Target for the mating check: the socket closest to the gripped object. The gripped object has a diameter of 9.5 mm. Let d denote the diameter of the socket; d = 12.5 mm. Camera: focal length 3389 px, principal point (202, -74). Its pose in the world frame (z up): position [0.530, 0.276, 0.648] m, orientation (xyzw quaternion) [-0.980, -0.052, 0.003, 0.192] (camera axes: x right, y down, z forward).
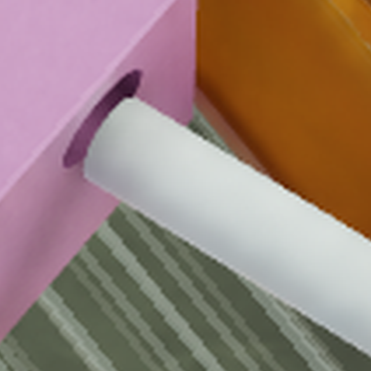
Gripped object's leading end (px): (111, 138)
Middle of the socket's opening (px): (102, 118)
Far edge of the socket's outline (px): (112, 126)
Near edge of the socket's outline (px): (91, 109)
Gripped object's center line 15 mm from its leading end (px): (233, 213)
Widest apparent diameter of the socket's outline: 124 px
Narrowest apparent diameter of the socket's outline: 27 px
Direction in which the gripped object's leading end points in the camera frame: [-0.81, -0.48, 0.33]
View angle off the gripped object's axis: 71 degrees
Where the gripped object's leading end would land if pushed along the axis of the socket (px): (98, 128)
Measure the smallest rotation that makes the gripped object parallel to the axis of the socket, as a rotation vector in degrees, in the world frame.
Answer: [4, 7, -4]
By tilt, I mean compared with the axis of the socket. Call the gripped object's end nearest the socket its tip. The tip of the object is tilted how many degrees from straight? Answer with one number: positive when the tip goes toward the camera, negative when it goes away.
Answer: -7°
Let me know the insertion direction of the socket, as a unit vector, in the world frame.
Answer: [-0.84, 0.55, 0.00]
